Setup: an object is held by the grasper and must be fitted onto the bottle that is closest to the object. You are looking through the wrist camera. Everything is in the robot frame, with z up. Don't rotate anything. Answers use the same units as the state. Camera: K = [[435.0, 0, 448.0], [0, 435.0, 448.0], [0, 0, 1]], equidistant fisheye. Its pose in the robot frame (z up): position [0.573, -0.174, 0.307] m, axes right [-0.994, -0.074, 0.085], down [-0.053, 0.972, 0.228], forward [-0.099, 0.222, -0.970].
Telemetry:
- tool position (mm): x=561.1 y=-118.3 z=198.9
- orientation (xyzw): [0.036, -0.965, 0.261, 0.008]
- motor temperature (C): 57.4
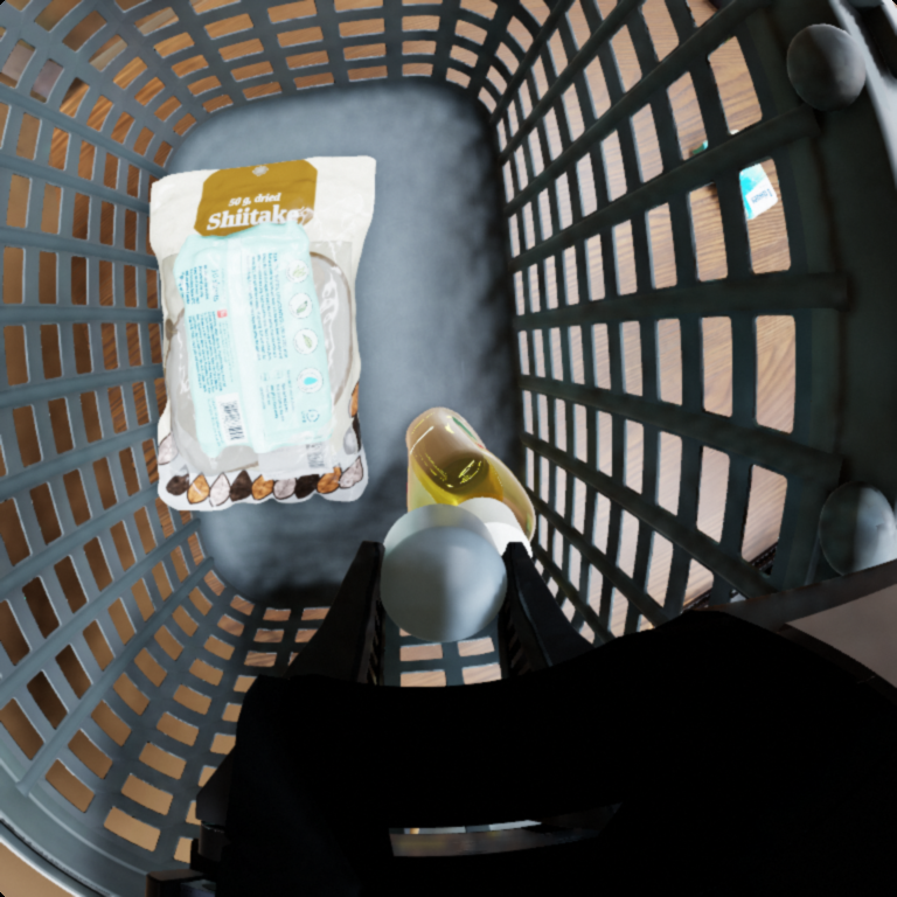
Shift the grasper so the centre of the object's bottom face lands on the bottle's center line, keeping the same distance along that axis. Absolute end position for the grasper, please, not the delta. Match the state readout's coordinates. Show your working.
Now at x=561.1 y=-118.3 z=198.9
Move by x=-17.6 y=5.0 z=0.0
x: 561.1 - 17.6 = 543.5
y: -118.3 + 5.0 = -113.3
z: 198.9 + 0.0 = 198.9
Answer: x=543.5 y=-113.3 z=198.9
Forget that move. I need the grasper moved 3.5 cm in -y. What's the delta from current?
x=0.0 y=-35.0 z=0.0
